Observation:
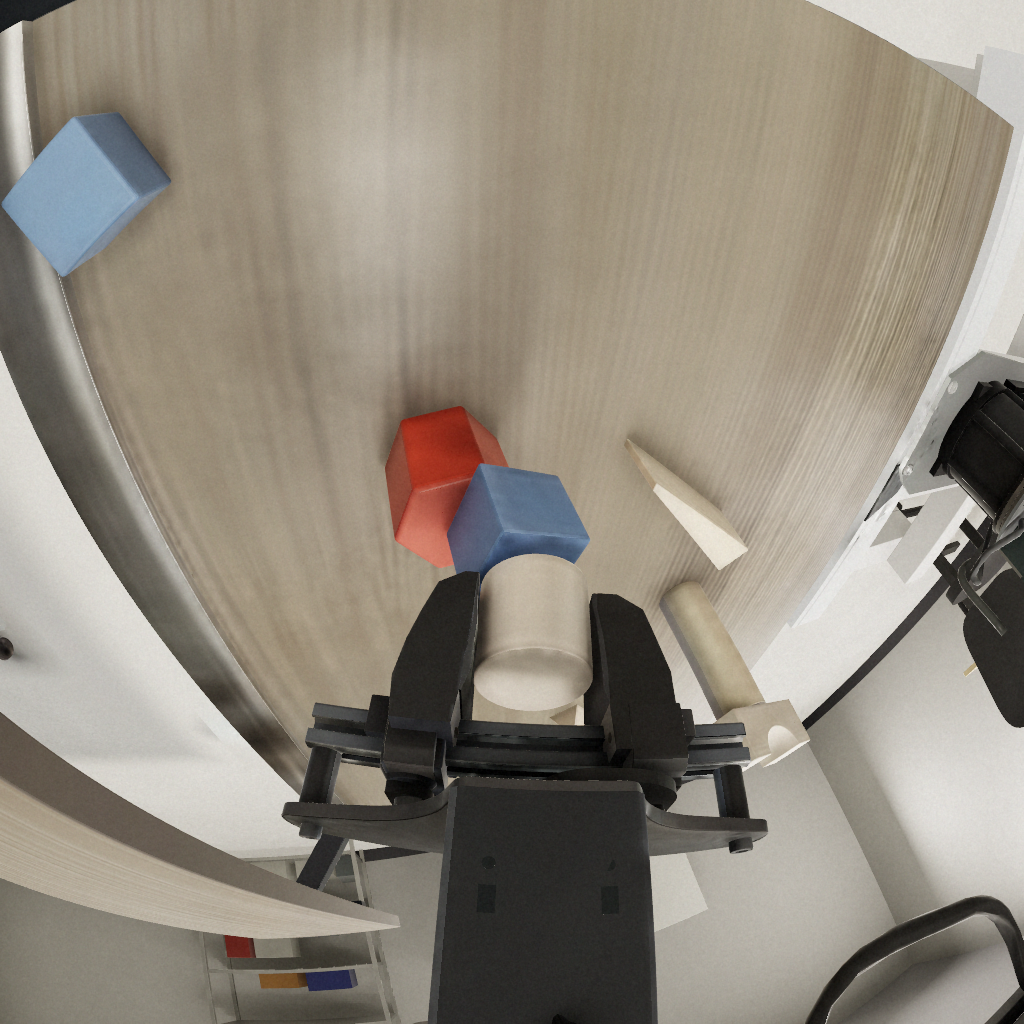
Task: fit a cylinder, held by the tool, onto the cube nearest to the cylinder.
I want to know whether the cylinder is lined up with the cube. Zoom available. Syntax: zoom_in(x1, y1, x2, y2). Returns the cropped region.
zoom_in(370, 510, 640, 780)
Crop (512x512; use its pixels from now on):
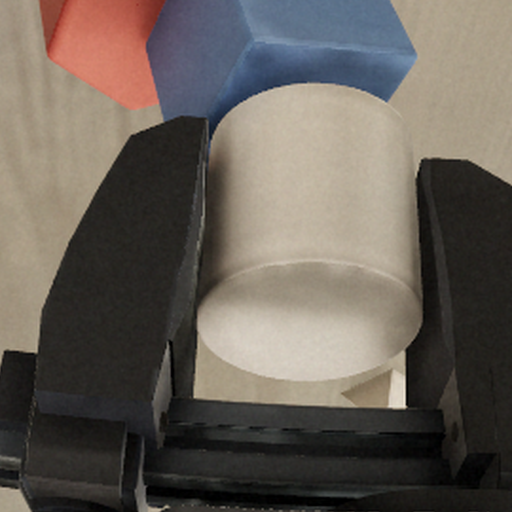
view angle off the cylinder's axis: 49.1°
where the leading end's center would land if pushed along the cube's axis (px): x=299, y=119
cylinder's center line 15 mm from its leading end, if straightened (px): x=343, y=238
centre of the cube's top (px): x=297, y=120
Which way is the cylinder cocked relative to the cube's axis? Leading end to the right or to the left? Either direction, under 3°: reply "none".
right
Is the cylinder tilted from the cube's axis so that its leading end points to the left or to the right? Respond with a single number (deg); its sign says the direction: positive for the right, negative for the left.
15.5
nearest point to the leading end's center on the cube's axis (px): x=310, y=155
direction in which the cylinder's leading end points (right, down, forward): [0.03, -0.65, 0.76]
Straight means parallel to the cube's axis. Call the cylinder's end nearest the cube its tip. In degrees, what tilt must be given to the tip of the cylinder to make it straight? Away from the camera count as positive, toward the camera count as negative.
-8.1°
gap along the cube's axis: 7 mm
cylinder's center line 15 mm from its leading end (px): x=311, y=237
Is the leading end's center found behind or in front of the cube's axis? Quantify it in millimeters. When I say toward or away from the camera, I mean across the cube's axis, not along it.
0 mm
